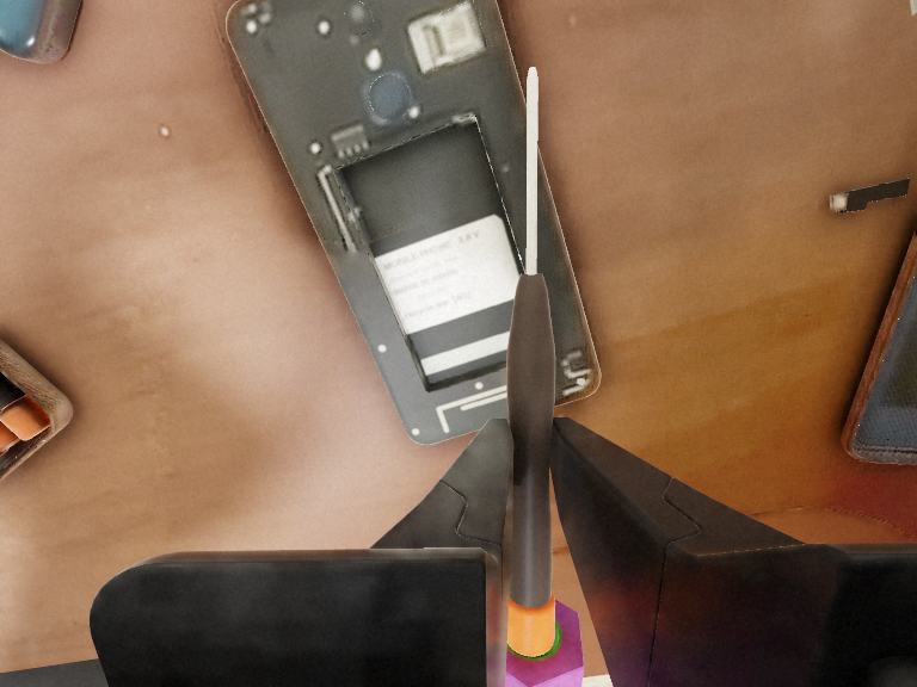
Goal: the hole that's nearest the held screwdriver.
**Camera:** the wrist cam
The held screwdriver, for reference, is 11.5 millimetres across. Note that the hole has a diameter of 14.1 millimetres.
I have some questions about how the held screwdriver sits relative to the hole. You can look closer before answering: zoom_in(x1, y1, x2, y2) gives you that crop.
zoom_in(410, 467, 630, 687)
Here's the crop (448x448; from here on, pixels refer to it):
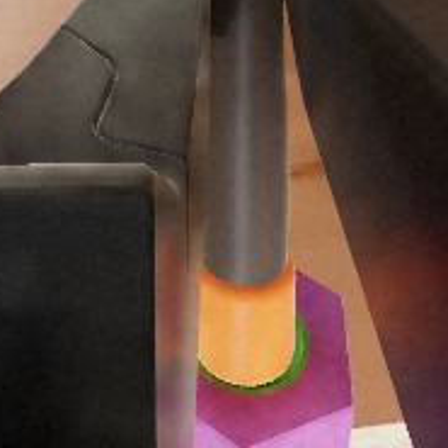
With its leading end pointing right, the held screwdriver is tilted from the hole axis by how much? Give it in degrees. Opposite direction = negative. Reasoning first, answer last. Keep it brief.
Leading end at (243, 350)
30 mm back along its center line: (244, 112)
If it were straight, that would be at (266, 139)
The difference has a component of 25.1 px left
At about 9.59 px/mm, that's 25.1 / 9.59 = 2.6 mm
Its back end leans asin(2.6 / 30) = 5° that way, so its leading end points right
So: +5
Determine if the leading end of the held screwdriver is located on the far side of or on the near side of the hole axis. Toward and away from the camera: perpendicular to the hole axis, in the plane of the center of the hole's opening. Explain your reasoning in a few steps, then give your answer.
Leading end at (243, 350), hole at (243, 332)
Gap along the axis ≈ 2.1 mm
Pushed straight in, it lands at (241, 363)
Its miss has a component of 31.3 px to the near side
Scale that way ≈ 7.58 px/mm
Offset = 31.3 / 7.58 = 4.1 mm
So: Near side
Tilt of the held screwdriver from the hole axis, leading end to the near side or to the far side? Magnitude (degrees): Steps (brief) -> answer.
Leading end at (243, 350)
30 mm back along its center line: (244, 112)
If it were straight, that would be at (266, 139)
The difference has a component of 24.4 px to the far side
At about 6.41 px/mm, that's 24.4 / 6.41 = 3.8 mm
Its back end leans asin(3.8 / 30) = 7° that way, so its leading end points to the near side
So: Near side, 7°
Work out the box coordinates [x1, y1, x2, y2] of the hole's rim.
[183, 281, 303, 389]
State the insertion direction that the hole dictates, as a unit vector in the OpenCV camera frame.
[-0.03, 0.94, 0.34]
